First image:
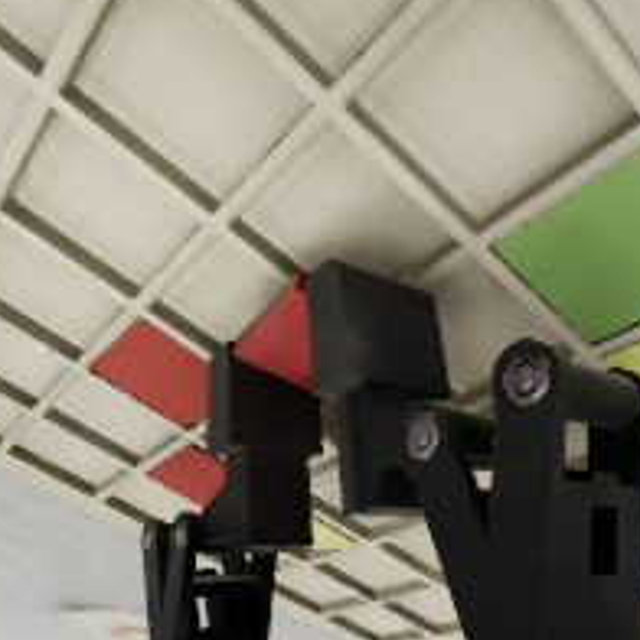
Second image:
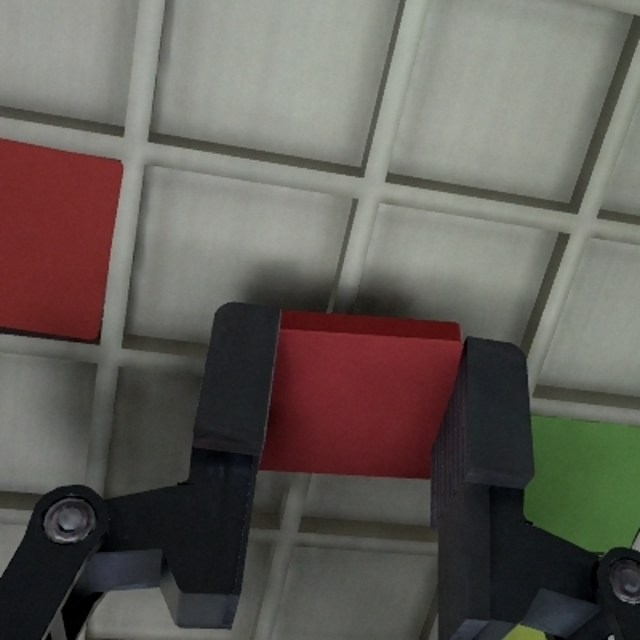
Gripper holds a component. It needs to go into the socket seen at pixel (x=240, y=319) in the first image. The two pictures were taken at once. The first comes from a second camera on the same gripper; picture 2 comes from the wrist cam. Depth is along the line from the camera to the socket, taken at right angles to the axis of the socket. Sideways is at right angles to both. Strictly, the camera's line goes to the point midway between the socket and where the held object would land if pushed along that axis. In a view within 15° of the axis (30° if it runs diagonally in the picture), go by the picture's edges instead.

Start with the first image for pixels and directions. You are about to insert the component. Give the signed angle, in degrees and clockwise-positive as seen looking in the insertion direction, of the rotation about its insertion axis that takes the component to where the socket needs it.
+8°
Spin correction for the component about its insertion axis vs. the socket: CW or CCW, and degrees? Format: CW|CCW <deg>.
CW 8
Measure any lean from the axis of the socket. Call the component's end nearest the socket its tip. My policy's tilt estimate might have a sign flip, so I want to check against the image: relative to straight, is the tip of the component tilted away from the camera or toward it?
The tip is tilted toward the camera.
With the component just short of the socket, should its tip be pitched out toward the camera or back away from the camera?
Back away from the camera
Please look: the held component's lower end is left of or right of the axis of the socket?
Right
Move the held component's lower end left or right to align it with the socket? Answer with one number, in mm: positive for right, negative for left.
-16
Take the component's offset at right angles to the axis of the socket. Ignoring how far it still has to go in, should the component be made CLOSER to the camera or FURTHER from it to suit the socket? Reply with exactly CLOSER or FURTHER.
FURTHER
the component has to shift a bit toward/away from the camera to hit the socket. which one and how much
away, 12 mm
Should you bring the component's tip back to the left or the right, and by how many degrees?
The right, 8°
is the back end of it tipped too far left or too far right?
right
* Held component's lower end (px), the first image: (331,340)
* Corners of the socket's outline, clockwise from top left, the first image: (217,235), (339,329), (257,385), (145,309)
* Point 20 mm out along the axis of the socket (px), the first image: (199,402)
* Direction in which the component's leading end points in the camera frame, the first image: [0.09, -0.82, 0.56]
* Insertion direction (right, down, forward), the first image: [0.18, -0.70, 0.69]
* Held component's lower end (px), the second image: (350,389)
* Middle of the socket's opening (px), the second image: (237,275)
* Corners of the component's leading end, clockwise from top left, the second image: (254,308), (462,322), (432,459), (249,448)
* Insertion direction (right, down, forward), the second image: [-0.14, -0.46, 0.88]
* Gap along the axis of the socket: 7 mm
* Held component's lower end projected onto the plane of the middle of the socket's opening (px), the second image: (345,359)
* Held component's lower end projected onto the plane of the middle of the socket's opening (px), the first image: (340,313)
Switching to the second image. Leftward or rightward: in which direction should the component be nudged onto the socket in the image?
Leftward
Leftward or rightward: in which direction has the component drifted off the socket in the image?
Rightward
